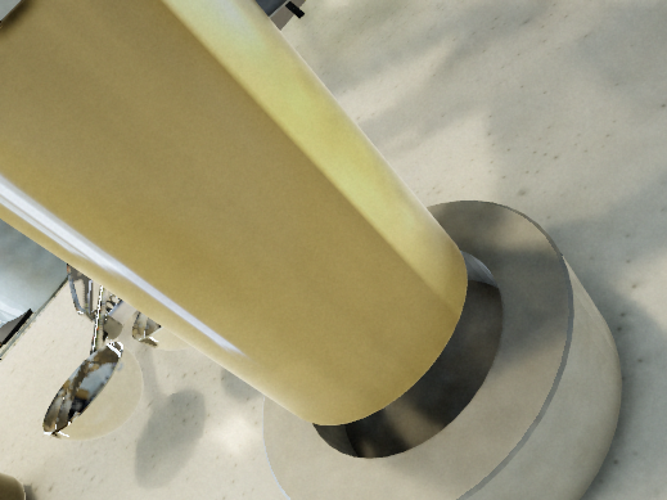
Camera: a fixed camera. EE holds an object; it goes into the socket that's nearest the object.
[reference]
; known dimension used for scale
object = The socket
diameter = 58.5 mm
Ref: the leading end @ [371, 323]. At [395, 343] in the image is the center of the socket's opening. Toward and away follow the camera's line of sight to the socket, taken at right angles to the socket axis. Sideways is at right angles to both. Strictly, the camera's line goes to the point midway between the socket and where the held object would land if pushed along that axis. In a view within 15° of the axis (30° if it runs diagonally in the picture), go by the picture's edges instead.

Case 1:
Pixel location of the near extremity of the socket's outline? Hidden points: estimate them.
[468, 404]
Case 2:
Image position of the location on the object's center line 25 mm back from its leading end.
[303, 261]
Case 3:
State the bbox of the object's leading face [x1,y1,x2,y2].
[285, 234, 470, 427]
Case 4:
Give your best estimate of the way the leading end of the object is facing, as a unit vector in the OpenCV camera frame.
[0.57, 0.57, 0.60]
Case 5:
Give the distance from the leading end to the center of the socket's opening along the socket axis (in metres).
0.0056 m
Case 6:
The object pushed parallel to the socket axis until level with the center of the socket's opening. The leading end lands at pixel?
[383, 333]
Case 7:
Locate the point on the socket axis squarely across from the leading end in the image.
[382, 333]
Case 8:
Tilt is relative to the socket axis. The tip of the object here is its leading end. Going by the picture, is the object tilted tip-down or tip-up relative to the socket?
tip-down
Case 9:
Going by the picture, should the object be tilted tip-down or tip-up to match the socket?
tip-up
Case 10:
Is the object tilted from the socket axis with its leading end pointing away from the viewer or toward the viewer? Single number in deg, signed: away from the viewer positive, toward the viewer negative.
-5
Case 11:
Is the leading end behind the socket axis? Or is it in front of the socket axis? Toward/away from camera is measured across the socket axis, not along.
behind
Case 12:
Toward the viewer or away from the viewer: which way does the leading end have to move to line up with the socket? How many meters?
toward, 0.0058 m
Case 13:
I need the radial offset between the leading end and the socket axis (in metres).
0.0058 m
